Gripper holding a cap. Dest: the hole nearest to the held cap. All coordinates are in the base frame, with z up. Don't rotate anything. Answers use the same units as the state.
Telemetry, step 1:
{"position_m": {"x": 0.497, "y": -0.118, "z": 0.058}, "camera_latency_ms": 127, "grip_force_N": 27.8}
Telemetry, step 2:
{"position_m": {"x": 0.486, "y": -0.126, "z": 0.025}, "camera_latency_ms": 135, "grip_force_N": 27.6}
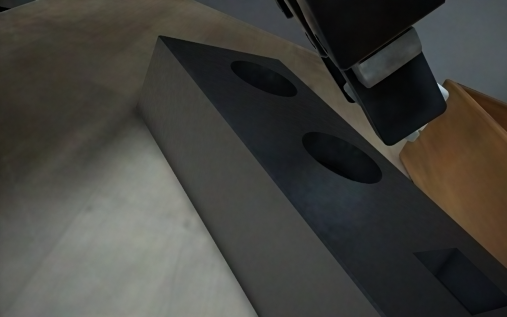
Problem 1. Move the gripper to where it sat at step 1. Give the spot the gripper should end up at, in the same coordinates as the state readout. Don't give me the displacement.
{"x": 0.497, "y": -0.118, "z": 0.058}
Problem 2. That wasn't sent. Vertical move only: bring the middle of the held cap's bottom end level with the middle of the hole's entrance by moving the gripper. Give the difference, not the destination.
{"x": 0.000, "y": 0.000, "z": -0.019}
